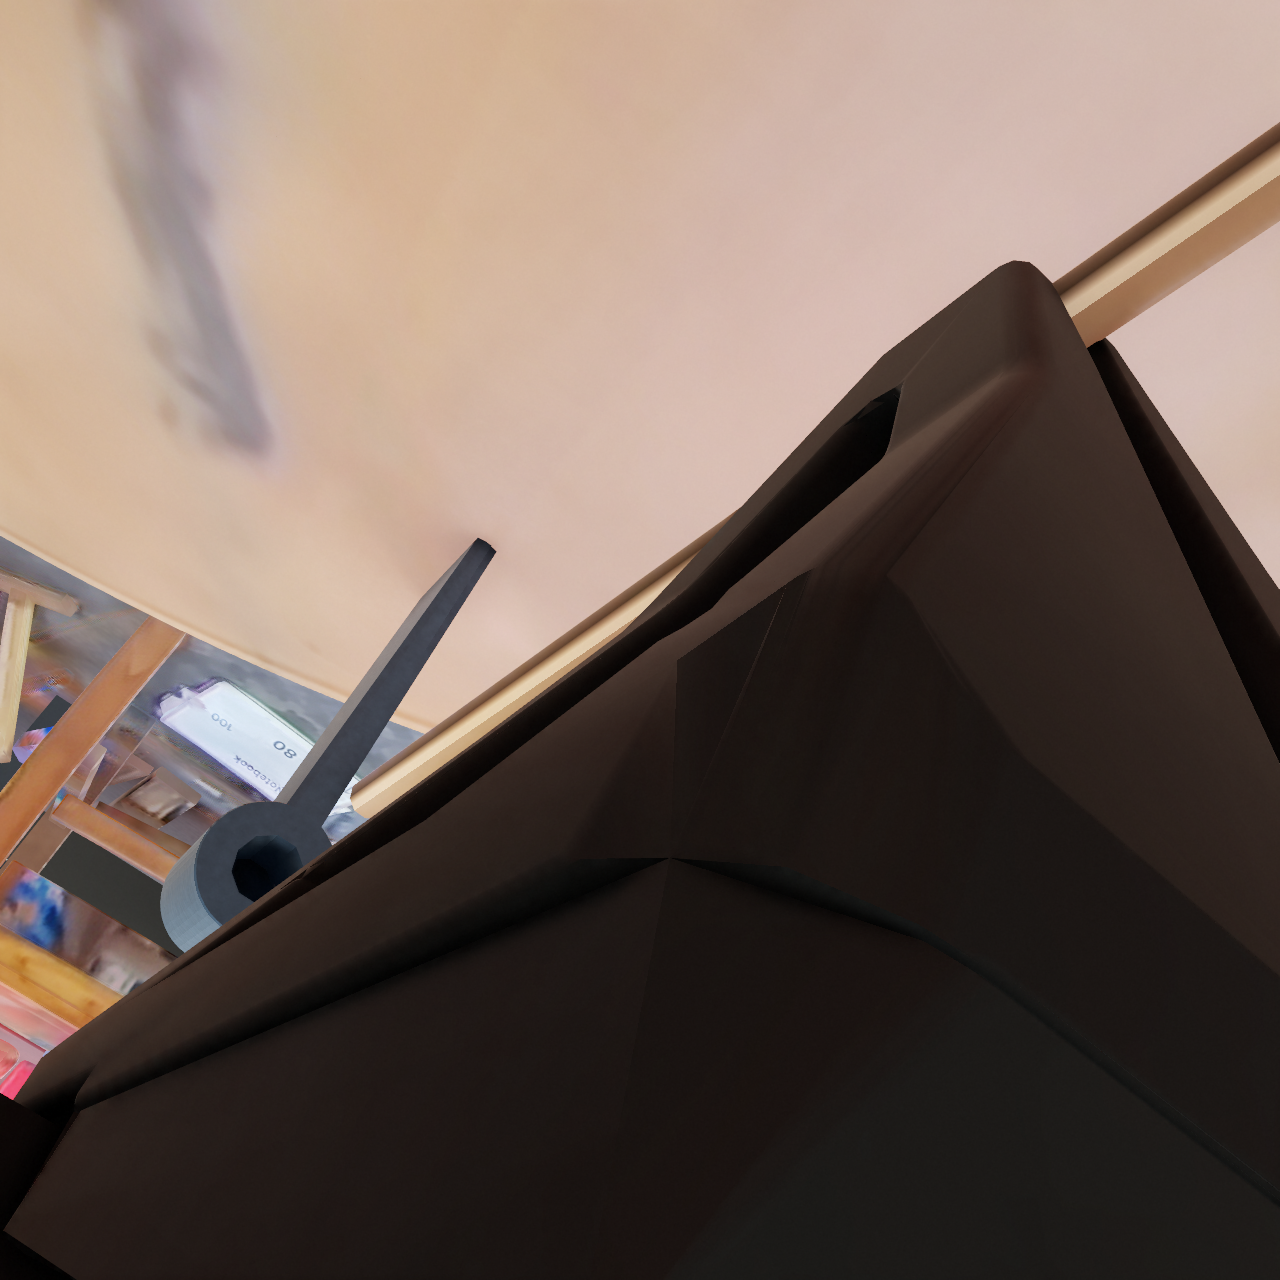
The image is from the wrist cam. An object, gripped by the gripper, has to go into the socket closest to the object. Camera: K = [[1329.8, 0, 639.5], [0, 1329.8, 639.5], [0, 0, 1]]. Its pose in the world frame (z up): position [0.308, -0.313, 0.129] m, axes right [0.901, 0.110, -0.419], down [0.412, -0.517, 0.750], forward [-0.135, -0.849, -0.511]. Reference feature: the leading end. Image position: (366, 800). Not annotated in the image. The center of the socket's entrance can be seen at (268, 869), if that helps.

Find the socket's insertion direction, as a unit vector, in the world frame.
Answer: [-0.40, -0.92, 0.00]
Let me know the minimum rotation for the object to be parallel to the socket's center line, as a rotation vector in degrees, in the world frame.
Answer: [7, -3, 4]
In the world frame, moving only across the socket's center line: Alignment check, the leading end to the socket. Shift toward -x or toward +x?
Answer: -x
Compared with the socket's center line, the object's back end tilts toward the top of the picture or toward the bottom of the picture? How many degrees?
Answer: Up, 5°
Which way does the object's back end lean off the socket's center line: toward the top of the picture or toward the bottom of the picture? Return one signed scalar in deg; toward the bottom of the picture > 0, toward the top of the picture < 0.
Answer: -5
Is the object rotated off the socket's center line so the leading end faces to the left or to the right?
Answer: Left
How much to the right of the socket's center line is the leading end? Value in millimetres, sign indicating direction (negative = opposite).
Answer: +7.0
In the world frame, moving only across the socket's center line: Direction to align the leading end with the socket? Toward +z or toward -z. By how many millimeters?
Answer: +z, 8.2 mm
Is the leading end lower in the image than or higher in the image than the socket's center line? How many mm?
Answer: Higher, 5.6 mm
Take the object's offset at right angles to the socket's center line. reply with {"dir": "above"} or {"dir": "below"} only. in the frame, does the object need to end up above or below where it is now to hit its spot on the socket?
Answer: {"dir": "below"}
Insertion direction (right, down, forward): [-0.46, 0.31, 0.83]
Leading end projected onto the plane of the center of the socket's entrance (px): (317, 837)
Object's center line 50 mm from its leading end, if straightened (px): (501, 701)
